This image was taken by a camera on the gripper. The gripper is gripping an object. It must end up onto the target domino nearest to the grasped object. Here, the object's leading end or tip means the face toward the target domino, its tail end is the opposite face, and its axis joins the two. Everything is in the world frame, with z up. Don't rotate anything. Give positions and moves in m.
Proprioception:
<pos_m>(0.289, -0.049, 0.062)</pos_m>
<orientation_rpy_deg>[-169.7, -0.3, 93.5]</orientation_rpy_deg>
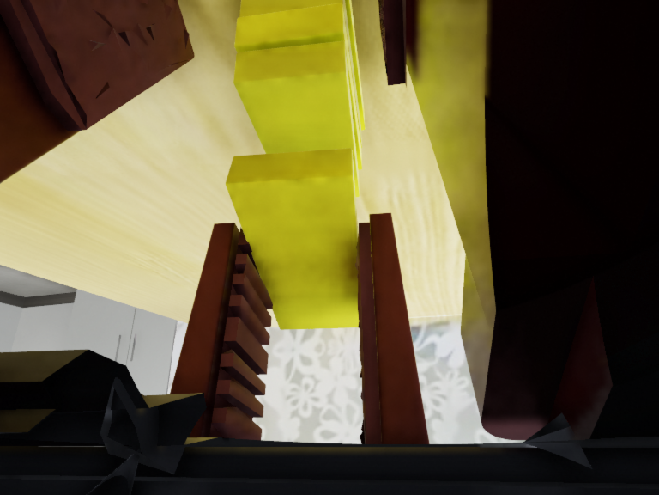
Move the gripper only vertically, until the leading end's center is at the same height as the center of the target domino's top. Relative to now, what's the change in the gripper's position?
(0.000, 0.000, -0.022)
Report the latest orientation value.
[-169.7, -0.3, 93.5]
